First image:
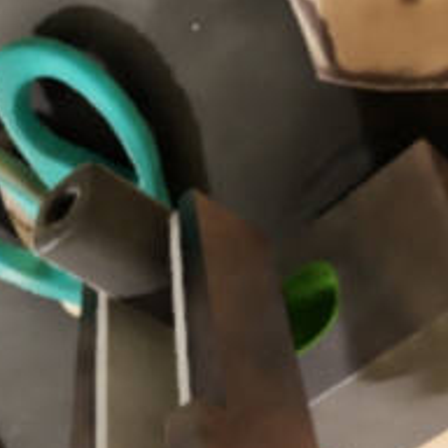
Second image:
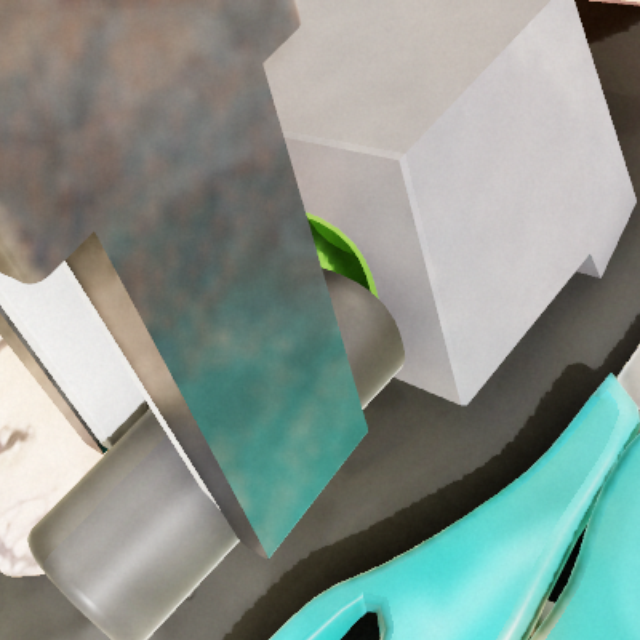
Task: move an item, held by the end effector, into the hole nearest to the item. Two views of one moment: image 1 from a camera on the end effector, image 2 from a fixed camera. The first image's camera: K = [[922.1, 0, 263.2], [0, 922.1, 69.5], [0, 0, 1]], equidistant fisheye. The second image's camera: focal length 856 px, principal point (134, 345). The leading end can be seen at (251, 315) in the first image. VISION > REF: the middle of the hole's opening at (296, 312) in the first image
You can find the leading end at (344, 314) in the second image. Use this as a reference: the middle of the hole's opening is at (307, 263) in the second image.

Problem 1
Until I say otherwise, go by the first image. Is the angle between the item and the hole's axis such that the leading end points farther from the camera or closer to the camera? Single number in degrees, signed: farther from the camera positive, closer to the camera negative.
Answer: 2

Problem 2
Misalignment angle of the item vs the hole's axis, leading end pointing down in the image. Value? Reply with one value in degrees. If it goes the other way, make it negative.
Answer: -1

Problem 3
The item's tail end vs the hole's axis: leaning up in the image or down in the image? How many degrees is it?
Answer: down, 1°

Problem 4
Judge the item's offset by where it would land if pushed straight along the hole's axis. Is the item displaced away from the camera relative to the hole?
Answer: Yes
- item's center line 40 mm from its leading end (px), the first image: (101, 227)
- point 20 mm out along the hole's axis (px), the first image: (226, 268)
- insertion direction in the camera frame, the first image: [0.68, 0.55, 0.48]
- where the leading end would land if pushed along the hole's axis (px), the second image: (362, 294)
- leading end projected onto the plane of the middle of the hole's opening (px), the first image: (264, 323)
